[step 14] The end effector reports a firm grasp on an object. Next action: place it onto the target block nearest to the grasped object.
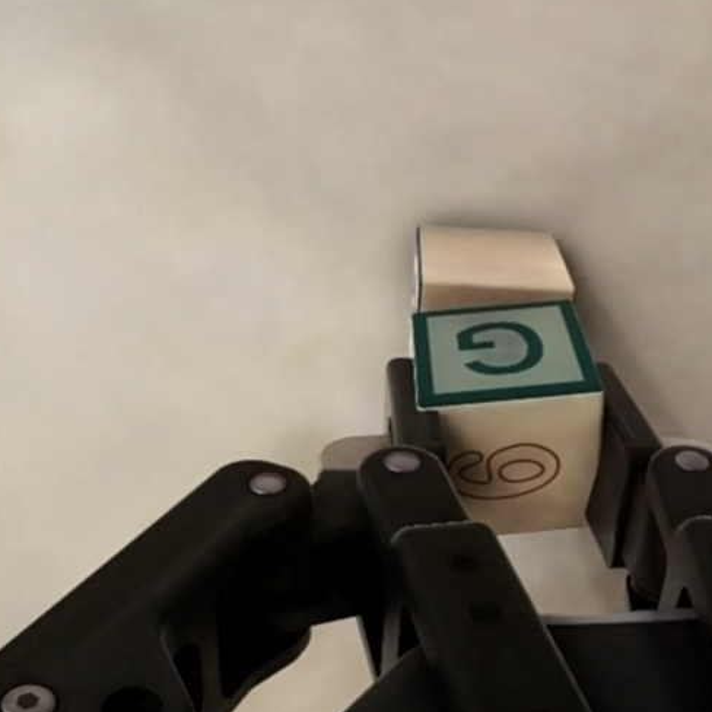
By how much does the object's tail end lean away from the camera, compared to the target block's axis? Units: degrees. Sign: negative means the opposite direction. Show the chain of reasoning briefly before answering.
If it were straight, the object would be seen about 30° from end-on
It's seen about 34° from end-on
Its tail end leans 34 - 30 = 4° farther from the camera, so its leading end points closer to the camera
Final answer: +4
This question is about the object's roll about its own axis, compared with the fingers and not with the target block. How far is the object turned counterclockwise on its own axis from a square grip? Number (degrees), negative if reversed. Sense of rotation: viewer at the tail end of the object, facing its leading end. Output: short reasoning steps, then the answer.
Across its leading end, its midline runs from (416, 378) to (570, 364)
Square in the fingers, that would run from (416, 368) to (569, 374)
So it's rolled about 9° counterclockwise
Final answer: +9
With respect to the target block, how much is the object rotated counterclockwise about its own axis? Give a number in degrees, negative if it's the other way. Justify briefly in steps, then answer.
Across its leading end, its midline runs from (416, 378) to (570, 364)
Matched to the target block, that would run from (416, 368) to (569, 374)
So it's rolled about 8° counterclockwise
Final answer: +8
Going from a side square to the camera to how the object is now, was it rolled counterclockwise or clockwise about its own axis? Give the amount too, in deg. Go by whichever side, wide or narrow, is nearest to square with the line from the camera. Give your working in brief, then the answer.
Across its leading end, its midline runs from (416, 378) to (570, 364)
Square to the camera, that would run from (417, 386) to (570, 356)
So it's rolled about 7° clockwise
Final answer: clockwise, 7°
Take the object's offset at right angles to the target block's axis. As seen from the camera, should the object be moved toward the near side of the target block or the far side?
near
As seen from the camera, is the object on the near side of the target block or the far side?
far
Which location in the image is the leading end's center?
(494, 371)
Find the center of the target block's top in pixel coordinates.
(491, 355)
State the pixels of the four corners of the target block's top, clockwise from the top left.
(418, 279), (578, 288), (556, 424), (408, 417)
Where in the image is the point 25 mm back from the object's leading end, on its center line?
(509, 452)
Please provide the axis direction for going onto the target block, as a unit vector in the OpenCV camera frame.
[0.06, -0.45, 0.89]
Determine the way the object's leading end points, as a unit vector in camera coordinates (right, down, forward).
[0.03, -0.52, 0.86]
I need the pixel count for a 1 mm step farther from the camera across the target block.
4.5
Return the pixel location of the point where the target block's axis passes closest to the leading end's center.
(492, 362)
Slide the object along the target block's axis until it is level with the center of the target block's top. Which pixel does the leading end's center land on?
(492, 364)
